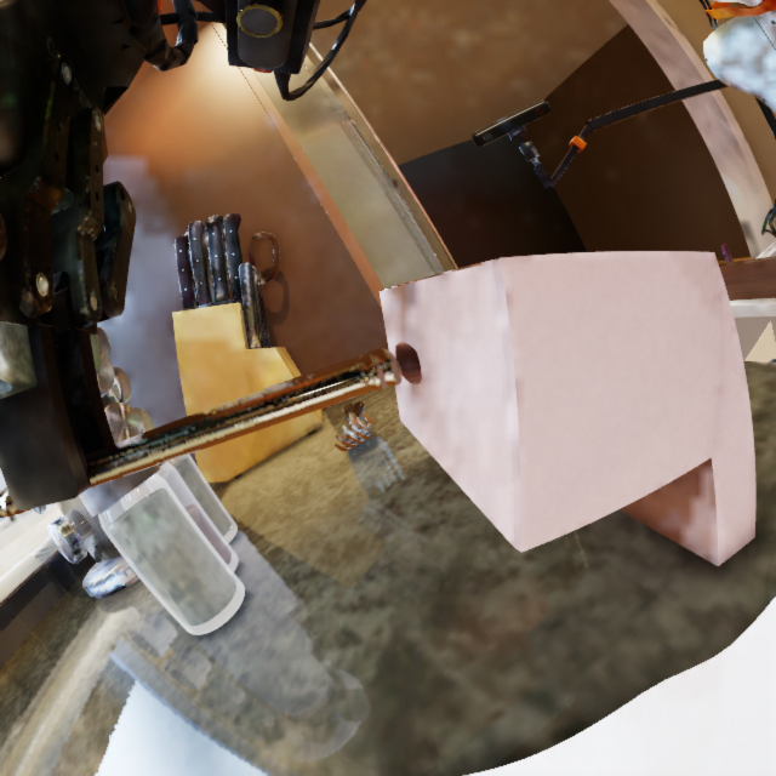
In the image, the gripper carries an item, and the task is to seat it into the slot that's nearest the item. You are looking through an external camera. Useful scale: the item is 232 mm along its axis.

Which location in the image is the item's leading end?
x=392, y=363
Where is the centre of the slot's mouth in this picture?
x=407, y=362
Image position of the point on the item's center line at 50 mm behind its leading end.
x=187, y=435
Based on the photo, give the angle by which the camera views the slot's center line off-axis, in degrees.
77°
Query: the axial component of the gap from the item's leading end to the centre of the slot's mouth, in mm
3.4 mm
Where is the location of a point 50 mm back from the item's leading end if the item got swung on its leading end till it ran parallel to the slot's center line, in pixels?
x=185, y=407
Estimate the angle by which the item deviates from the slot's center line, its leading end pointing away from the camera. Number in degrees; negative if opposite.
5
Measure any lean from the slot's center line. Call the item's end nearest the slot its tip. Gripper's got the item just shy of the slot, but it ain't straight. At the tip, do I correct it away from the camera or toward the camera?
Toward
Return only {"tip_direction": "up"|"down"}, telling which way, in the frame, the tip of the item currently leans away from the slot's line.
{"tip_direction": "up"}
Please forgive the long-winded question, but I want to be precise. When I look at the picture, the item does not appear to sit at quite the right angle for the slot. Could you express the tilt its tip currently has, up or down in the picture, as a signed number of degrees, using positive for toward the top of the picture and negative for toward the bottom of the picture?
+7°
